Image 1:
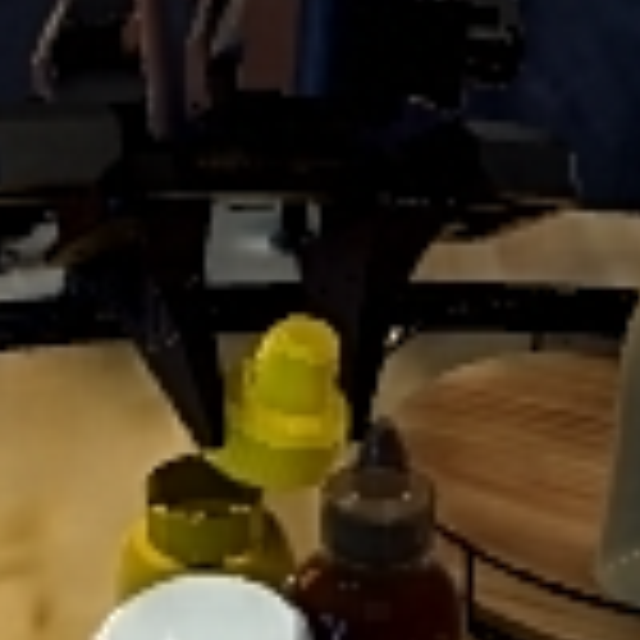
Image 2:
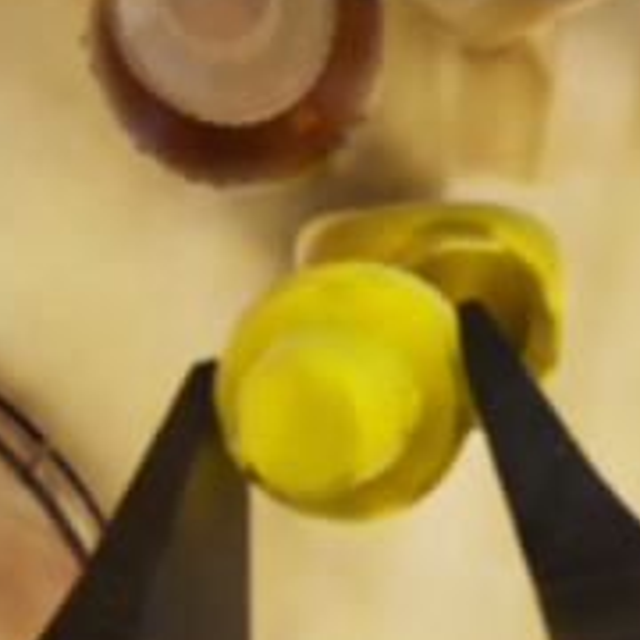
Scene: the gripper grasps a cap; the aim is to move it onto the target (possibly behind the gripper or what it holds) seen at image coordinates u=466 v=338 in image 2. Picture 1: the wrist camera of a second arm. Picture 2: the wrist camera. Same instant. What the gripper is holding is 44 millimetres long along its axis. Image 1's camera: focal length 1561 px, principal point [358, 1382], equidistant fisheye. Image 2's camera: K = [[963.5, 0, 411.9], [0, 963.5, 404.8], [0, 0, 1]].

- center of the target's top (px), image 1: [203, 484]
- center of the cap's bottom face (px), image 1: [267, 448]
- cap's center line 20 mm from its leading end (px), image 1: [285, 396]
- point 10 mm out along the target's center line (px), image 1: [202, 457]
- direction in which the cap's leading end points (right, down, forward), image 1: [-0.30, 0.31, 0.90]
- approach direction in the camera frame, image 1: [-0.03, 0.37, 0.93]
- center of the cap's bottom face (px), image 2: [359, 383]
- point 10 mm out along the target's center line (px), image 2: [477, 349]
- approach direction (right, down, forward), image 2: [-0.13, -0.25, 0.96]
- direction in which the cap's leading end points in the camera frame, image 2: [0.12, -0.16, 0.98]
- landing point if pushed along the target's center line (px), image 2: [356, 374]
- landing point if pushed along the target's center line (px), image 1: [267, 466]

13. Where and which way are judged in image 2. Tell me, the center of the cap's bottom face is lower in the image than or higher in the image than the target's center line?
lower

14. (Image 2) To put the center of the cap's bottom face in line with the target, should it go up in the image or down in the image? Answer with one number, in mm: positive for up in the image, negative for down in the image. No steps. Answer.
6.0

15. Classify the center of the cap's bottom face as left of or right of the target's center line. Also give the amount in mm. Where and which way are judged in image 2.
19.8 mm left

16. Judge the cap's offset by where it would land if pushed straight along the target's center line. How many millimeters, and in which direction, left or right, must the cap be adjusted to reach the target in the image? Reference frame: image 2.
19.8 mm, right

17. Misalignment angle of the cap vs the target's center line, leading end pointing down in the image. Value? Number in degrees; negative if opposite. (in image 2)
6

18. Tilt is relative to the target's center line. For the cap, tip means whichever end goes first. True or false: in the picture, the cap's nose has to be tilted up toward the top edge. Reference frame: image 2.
True

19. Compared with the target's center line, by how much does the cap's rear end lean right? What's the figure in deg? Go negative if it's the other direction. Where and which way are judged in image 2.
-14

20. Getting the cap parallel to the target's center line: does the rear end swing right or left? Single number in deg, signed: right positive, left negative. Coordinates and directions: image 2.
14

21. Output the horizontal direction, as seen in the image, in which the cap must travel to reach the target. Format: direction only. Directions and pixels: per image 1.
left

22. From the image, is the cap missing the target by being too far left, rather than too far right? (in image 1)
No

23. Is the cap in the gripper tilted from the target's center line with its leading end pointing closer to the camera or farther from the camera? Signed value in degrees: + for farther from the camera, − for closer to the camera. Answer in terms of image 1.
4

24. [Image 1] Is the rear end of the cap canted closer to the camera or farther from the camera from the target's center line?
closer
